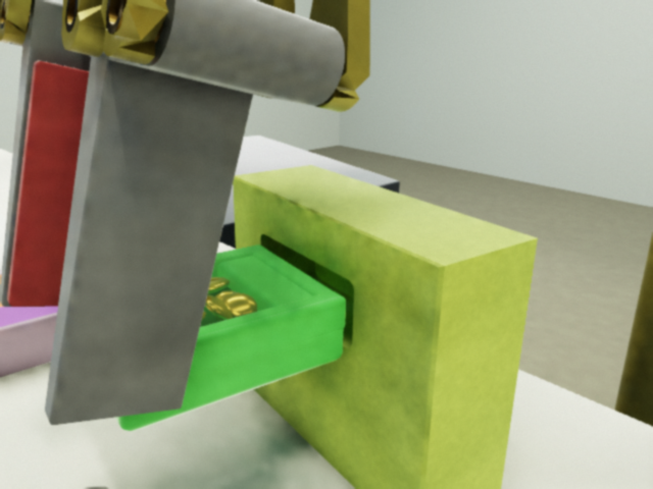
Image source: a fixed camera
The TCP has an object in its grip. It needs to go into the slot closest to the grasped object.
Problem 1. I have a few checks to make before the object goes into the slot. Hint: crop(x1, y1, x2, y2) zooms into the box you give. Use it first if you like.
crop(100, 160, 380, 440)
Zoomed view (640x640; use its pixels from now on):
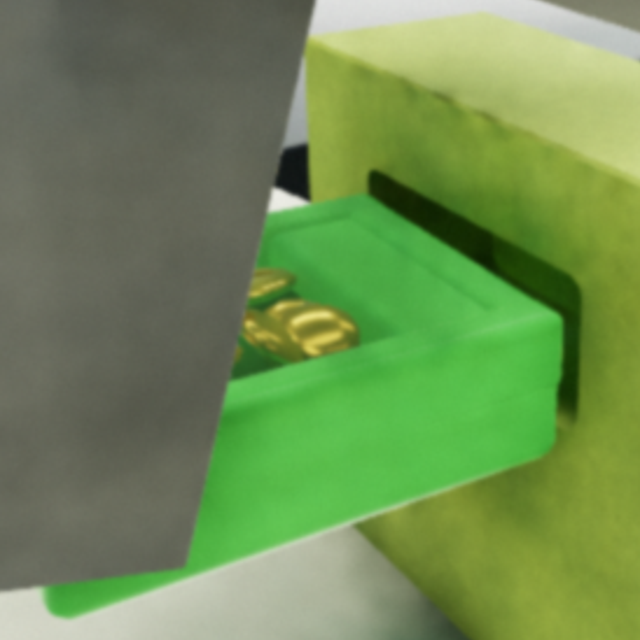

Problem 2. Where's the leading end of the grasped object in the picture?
(458, 310)

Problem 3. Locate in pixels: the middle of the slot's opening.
(463, 290)

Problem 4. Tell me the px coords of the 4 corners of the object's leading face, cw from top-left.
(368, 188), (570, 313), (564, 455), (370, 308)

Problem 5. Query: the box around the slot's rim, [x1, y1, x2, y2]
[367, 164, 582, 439]

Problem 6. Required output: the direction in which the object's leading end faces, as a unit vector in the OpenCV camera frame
[0.82, -0.18, 0.54]

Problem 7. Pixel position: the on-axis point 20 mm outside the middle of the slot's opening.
(308, 332)

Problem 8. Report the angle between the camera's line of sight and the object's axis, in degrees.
61°

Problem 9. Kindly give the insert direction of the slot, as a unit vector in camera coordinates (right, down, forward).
[0.81, -0.19, 0.55]

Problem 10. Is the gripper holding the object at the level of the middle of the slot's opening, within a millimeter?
yes

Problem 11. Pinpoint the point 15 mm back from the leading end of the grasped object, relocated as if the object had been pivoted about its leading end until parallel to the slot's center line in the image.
(344, 342)

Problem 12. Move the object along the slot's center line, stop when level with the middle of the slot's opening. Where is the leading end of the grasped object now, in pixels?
(464, 308)

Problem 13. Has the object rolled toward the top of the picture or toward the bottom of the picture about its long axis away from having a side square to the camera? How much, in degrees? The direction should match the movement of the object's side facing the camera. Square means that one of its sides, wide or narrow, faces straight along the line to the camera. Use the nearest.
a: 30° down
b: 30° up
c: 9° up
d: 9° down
a

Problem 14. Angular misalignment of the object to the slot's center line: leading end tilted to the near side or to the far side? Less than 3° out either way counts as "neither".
neither

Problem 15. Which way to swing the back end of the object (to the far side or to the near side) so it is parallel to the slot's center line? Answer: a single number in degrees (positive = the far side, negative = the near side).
-1

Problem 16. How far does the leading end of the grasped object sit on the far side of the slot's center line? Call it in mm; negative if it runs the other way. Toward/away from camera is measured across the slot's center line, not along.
0.9

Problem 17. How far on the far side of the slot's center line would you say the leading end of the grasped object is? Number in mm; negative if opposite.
0.9

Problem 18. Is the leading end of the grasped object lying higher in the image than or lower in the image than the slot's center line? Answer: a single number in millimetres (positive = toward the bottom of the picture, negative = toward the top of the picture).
2.1

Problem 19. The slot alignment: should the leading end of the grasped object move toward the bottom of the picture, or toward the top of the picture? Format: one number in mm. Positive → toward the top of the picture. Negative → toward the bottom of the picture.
2.1

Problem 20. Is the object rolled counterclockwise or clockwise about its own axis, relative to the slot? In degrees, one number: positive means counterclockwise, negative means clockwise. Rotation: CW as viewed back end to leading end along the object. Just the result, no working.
-1

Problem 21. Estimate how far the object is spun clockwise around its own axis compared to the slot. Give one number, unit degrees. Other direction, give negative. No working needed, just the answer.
1
